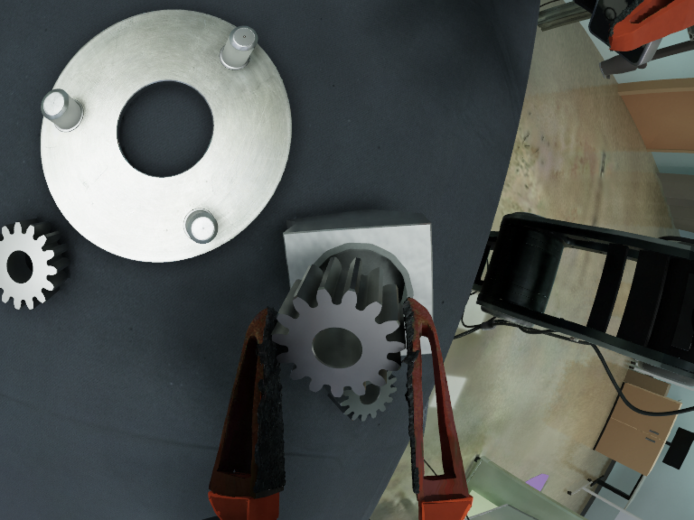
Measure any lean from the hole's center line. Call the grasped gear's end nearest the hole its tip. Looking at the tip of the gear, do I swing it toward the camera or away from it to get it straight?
Away
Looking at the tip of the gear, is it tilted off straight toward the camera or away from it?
Toward
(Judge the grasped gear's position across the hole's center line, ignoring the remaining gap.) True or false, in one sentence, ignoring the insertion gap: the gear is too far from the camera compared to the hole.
False, it is not too far from the camera.
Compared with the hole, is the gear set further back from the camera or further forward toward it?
Further forward
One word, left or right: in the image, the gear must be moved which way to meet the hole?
right
